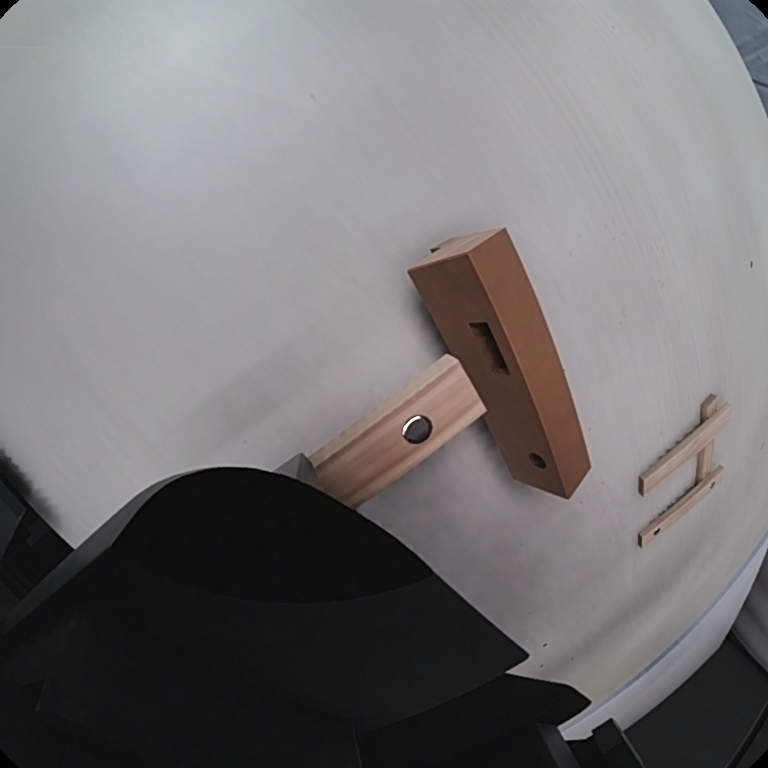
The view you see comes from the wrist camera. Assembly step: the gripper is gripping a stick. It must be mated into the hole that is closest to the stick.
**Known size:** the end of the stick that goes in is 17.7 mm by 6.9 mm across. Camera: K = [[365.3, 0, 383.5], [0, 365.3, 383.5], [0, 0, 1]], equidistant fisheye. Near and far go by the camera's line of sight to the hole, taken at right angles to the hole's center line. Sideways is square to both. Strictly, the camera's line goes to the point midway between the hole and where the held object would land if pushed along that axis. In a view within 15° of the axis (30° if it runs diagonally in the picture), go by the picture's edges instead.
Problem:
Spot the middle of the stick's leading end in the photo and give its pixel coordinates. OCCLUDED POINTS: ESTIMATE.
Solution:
[467, 382]
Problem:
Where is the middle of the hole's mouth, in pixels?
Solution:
[489, 349]
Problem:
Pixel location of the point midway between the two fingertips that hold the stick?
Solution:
[309, 489]
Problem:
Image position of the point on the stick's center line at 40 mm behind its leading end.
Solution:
[344, 475]
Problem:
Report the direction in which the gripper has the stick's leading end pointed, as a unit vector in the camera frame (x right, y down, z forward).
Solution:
[0.80, -0.60, 0.04]
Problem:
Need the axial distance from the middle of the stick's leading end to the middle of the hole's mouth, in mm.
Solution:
19.3 mm
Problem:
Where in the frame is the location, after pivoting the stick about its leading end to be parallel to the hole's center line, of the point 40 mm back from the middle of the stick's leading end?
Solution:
[352, 487]
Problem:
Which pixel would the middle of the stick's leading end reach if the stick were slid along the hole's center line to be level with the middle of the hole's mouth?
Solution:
[509, 341]
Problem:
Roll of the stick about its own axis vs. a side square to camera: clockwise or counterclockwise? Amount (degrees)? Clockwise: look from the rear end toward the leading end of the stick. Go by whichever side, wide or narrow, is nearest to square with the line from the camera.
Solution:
clockwise, 31°
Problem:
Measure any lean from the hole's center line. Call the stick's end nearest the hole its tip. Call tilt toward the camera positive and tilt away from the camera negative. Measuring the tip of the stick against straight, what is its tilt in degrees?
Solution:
+16°
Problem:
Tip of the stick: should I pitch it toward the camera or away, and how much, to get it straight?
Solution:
Away, 16°
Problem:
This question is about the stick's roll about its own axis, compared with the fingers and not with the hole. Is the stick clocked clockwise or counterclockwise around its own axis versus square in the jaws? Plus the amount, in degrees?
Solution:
0°
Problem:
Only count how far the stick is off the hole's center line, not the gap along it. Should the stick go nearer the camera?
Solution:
No
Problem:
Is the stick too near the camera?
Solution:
Yes
